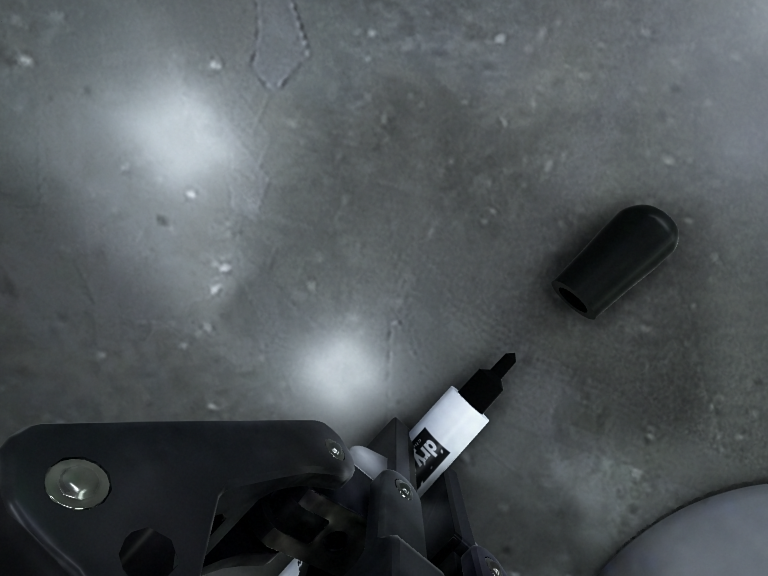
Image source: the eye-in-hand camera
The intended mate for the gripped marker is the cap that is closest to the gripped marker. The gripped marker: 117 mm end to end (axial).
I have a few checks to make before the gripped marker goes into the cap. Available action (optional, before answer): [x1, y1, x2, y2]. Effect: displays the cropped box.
[440, 240, 640, 440]
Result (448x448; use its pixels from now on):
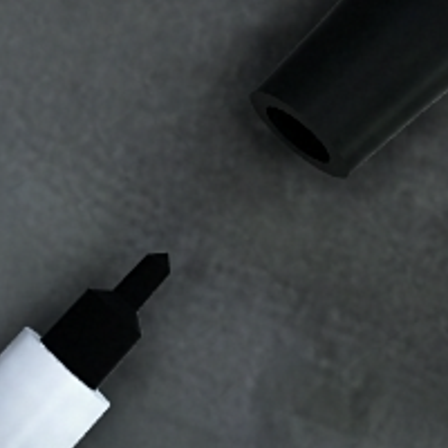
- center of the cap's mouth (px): [297, 134]
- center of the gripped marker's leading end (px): [168, 252]
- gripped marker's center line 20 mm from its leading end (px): [71, 359]
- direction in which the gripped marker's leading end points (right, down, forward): [0.67, -0.74, -0.01]
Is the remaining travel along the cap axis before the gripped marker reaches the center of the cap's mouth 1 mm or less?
no
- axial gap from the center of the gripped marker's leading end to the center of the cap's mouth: 23 mm
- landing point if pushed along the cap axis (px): [292, 135]
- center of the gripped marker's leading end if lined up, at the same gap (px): [171, 253]
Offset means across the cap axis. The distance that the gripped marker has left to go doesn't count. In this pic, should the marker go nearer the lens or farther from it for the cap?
Nearer
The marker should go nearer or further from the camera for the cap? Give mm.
Nearer, 2 mm.
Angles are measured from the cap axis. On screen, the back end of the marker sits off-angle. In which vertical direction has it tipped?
Down
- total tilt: 4.4°
